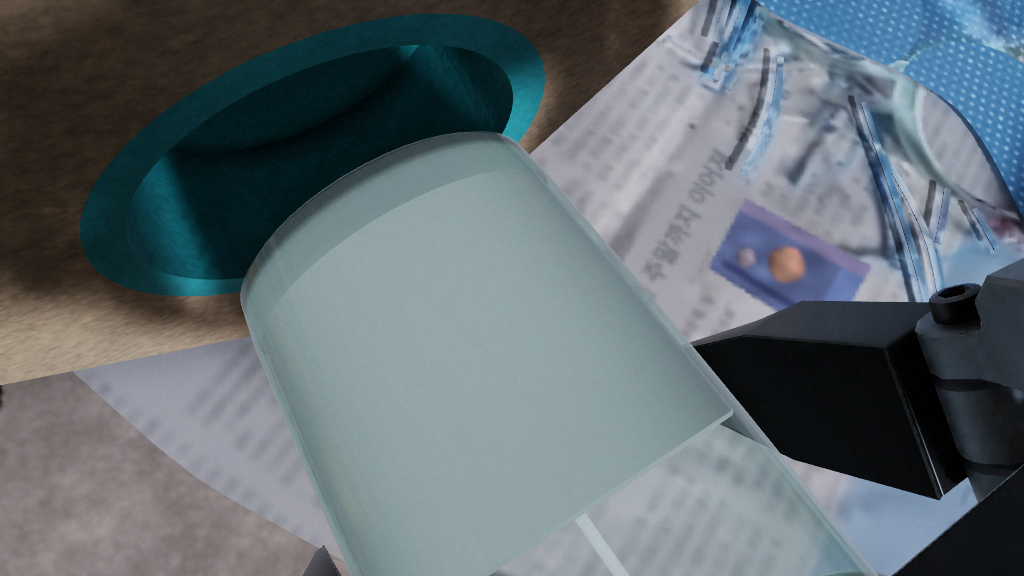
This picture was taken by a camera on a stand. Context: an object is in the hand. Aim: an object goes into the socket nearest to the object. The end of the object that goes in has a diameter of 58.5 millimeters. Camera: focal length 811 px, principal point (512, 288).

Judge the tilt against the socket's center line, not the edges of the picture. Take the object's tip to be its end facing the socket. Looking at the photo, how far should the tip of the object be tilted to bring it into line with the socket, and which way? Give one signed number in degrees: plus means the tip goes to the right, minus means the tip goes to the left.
5°
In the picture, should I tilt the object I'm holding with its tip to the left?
No
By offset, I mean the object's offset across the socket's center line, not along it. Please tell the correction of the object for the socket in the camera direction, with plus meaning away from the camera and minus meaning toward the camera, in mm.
-8.8 mm
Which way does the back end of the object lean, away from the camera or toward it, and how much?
Toward the camera, 3 degrees.
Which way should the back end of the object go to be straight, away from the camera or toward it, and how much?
Away from the camera, 3 degrees.
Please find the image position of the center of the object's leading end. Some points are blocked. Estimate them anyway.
(387, 231)
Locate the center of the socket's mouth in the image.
(335, 178)
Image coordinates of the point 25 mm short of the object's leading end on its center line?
(462, 354)
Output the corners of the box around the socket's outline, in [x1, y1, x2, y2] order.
[127, 44, 512, 279]
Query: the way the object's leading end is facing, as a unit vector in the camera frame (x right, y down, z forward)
[-0.53, -0.81, 0.26]
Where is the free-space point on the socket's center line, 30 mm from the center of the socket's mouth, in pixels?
(414, 344)
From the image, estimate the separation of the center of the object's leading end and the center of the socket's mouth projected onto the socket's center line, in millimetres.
8.4
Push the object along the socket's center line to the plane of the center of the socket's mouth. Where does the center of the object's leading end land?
(366, 189)
